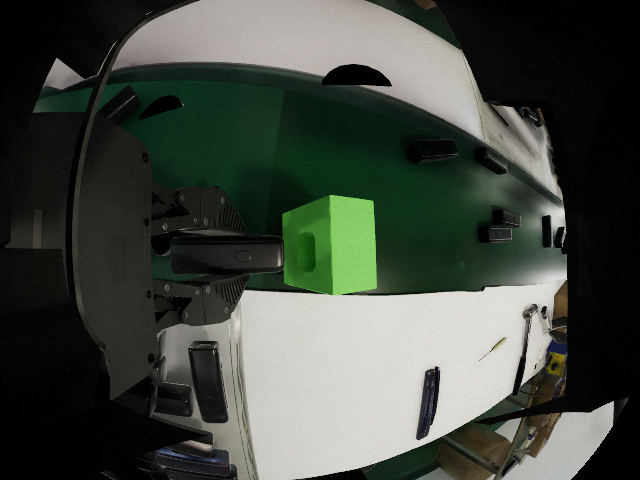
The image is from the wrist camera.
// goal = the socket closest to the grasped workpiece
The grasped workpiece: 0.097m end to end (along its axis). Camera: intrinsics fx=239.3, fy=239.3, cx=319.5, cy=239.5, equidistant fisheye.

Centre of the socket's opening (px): (305, 252)
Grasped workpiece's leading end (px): (281, 252)
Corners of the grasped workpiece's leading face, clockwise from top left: (278, 237), (285, 238), (285, 270), (278, 266)
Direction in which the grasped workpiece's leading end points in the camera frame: [0.92, -0.01, 0.39]
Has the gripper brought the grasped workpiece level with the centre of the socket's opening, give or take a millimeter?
No
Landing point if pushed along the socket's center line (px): (298, 252)
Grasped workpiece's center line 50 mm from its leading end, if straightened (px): (226, 254)
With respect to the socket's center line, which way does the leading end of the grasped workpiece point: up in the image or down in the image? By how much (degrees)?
Up, 0.3°
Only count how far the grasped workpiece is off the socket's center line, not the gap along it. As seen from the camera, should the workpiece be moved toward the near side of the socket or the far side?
near
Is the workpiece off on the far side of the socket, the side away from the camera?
Yes
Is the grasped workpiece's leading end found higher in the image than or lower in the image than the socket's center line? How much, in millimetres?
Lower, 0.2 mm
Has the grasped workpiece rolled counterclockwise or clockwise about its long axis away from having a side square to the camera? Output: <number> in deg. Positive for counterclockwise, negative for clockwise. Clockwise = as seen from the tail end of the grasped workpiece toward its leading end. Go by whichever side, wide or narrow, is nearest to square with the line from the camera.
-5.8
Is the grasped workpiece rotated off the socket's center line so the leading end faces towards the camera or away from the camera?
Towards
